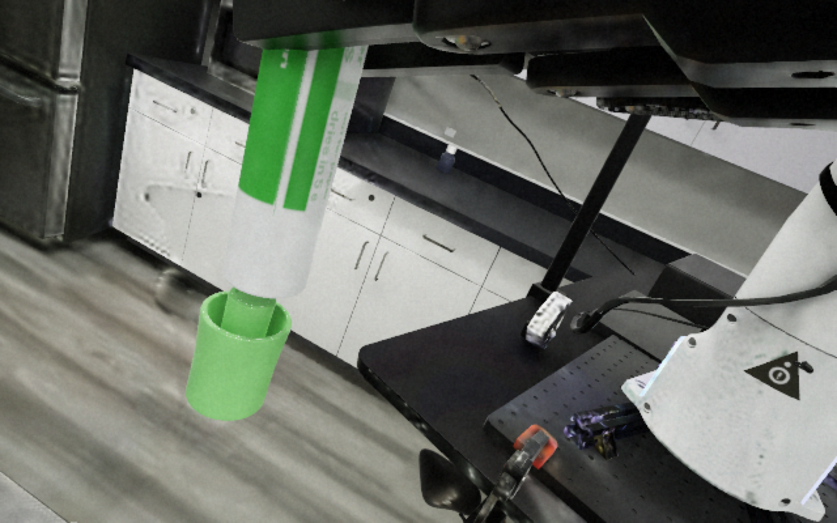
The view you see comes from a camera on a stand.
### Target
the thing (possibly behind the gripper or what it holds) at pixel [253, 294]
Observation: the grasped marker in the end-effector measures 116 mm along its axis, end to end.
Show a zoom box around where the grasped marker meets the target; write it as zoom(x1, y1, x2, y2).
zoom(160, 120, 360, 320)
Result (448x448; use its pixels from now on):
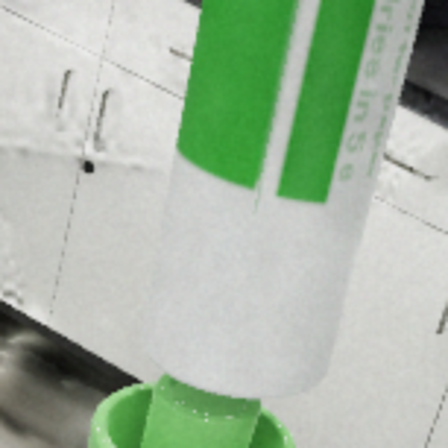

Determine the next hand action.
Tilt the grasped marker's tail end 3° to the right and 2° nearer to the camera, pivoting on its leading end. Shift the grasped marker 1.4 mm to the left and 1.5 mm nearer to the camera. Then guide it straight on.
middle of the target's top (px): (210, 390)
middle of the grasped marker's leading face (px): (236, 356)
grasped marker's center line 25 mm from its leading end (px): (293, 100)
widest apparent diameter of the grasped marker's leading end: 189 px
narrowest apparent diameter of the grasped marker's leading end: 83 px
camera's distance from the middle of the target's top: 10.7 cm
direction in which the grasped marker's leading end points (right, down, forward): [-0.30, 0.89, 0.34]
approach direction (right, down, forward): [-0.36, 0.86, 0.36]
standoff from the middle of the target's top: 3.3 mm
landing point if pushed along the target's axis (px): (227, 386)
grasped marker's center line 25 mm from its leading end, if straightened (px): (307, 107)
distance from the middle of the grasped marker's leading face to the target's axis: 2.0 mm
